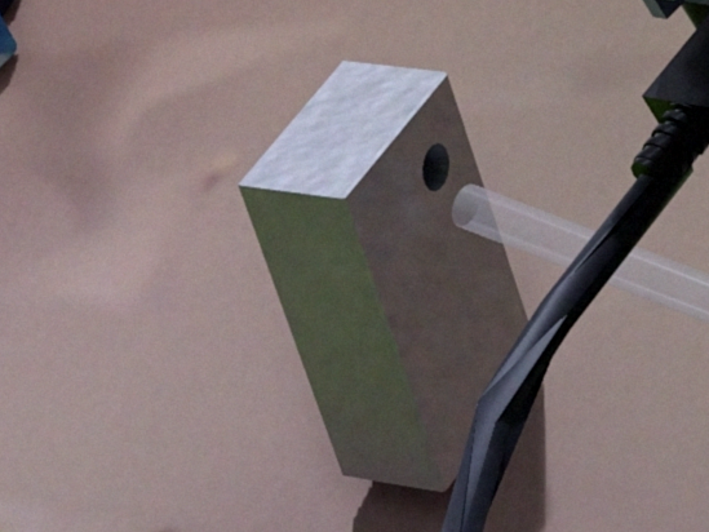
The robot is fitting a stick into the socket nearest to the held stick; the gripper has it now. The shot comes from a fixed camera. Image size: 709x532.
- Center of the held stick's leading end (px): x=465, y=205
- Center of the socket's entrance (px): x=436, y=167
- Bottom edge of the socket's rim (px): x=432, y=191
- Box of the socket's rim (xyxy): [422, 143, 449, 191]
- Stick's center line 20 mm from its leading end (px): x=561, y=242
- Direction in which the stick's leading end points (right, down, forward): [-0.75, -0.29, 0.59]
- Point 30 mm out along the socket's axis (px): x=589, y=186
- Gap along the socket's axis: 8 mm
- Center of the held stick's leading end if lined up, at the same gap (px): x=476, y=172
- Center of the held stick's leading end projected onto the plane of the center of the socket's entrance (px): x=425, y=200
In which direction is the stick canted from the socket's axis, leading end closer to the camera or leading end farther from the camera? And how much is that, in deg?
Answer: 1.5 degrees farther
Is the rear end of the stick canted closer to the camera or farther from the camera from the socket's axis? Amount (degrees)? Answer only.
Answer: 1.5 degrees closer
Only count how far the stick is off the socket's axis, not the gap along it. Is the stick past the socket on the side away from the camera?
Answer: No
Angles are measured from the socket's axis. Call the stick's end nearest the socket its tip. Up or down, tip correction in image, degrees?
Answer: Down 11.5°
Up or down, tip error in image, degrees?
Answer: Up 11.5°
